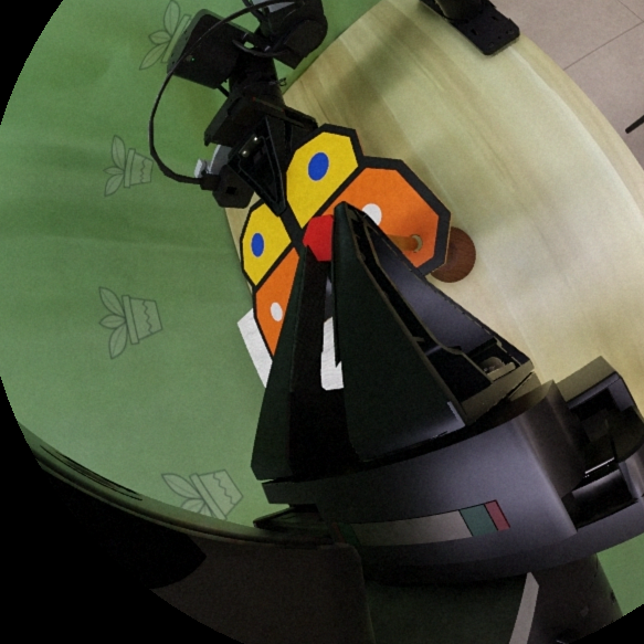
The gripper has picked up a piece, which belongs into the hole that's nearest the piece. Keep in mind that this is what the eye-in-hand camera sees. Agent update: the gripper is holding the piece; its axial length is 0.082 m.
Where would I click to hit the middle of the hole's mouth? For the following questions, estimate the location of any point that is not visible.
(414, 243)

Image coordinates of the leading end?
(412, 244)

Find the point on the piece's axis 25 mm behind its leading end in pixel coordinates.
(394, 243)

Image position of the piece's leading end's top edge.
(412, 237)

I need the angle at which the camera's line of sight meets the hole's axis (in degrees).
25

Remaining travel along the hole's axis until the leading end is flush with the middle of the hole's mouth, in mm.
0.7 mm

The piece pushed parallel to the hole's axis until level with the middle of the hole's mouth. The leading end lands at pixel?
(413, 244)

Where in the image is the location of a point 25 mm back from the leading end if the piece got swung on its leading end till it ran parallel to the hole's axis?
(391, 244)

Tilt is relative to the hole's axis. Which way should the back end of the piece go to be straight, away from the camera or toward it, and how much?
Away from the camera, 4 degrees.

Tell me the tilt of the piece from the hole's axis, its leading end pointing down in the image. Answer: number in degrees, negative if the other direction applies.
2
